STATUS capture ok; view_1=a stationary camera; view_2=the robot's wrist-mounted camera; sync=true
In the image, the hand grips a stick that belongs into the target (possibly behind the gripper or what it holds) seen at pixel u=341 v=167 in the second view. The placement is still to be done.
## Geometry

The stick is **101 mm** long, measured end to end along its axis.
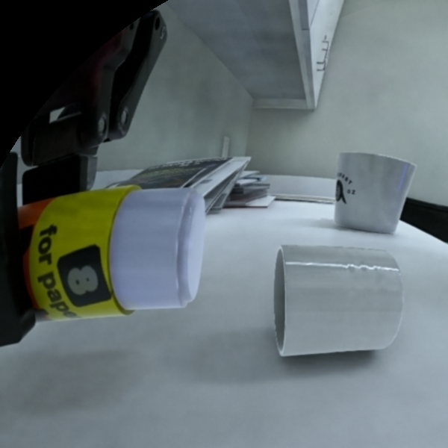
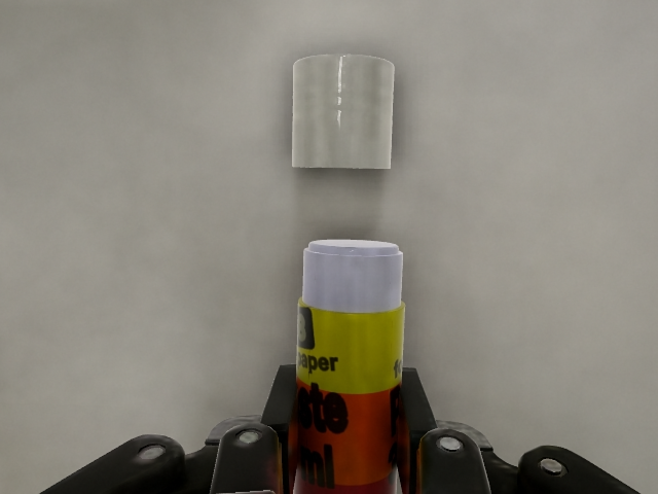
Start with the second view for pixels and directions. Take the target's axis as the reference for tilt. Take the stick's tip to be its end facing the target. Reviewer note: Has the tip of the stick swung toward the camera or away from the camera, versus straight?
The tip has swung 4° away from the camera.
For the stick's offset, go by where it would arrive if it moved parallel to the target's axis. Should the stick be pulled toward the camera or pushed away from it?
pushed
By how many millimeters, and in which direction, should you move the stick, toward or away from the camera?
15.7 mm away from the camera
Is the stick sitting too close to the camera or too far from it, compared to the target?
Too close
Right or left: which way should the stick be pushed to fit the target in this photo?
It should be pushed to the left.
